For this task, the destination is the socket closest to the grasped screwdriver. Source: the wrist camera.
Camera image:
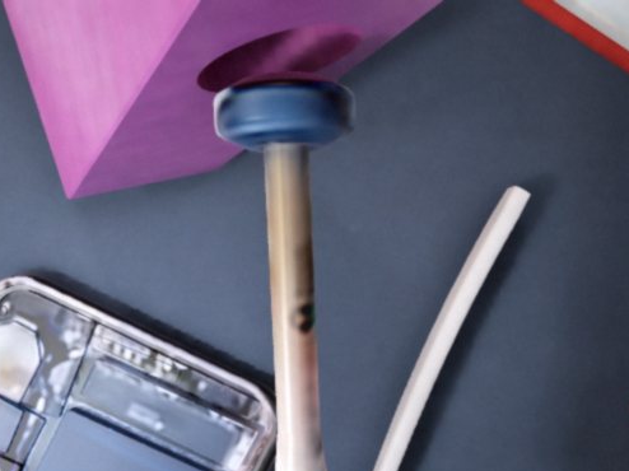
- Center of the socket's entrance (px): (279, 61)
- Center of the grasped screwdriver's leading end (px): (283, 82)
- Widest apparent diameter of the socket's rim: 172 px
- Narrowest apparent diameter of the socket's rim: 50 px
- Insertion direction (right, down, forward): [-0.27, -0.95, -0.15]
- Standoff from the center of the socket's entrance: 2.3 mm
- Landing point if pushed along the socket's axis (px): (279, 64)
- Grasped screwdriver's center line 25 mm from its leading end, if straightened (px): (332, 264)
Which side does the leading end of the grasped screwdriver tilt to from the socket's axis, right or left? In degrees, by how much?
14 deg right
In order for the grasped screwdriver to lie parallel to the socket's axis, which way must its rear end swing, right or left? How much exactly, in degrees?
14 deg right
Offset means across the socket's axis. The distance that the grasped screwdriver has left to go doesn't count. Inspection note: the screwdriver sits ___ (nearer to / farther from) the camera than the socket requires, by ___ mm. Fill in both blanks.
Farther from, 1.6 mm
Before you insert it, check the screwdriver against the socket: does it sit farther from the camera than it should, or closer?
Farther
